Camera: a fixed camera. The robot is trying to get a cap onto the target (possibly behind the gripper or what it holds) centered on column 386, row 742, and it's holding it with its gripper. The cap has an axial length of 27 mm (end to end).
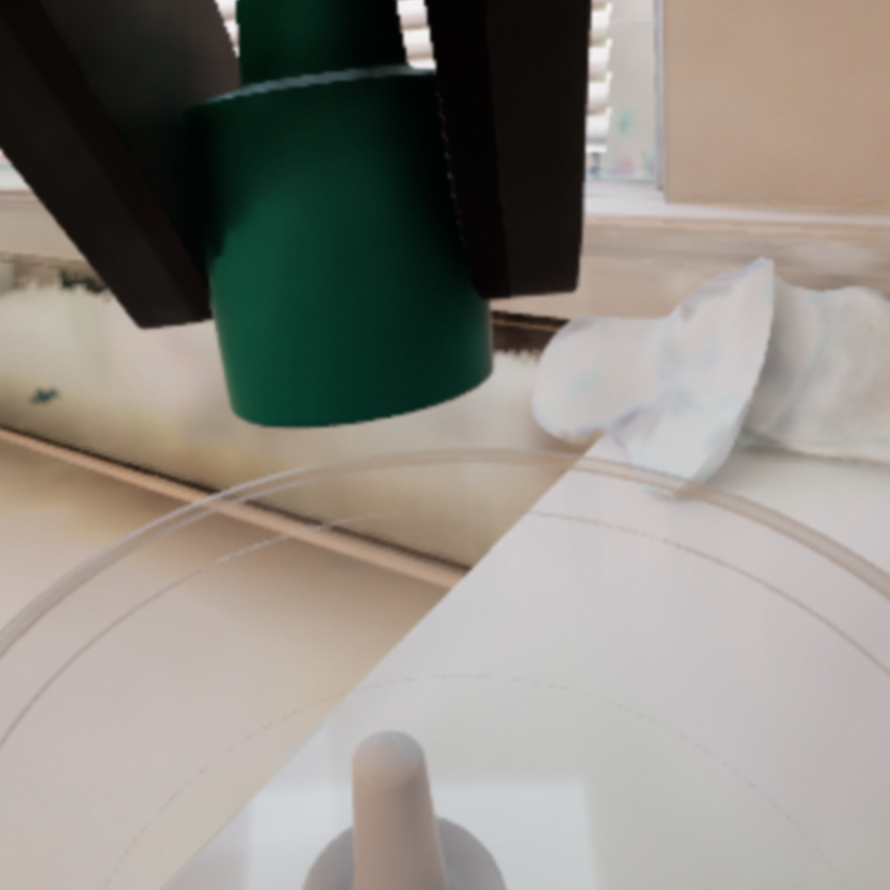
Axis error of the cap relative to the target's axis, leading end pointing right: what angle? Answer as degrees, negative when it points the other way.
2
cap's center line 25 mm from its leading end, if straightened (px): (329, 17)
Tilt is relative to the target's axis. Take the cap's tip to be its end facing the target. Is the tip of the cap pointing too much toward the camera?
Yes
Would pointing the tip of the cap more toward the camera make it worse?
Yes
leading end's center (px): (365, 391)
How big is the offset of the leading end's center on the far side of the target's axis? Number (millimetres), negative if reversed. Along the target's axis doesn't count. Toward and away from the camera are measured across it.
-4
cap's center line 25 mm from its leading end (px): (319, 23)
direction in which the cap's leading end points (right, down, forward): [0.12, 0.99, 0.11]
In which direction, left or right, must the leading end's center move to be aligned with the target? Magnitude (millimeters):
left, 1 mm
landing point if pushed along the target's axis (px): (401, 778)
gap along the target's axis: 32 mm
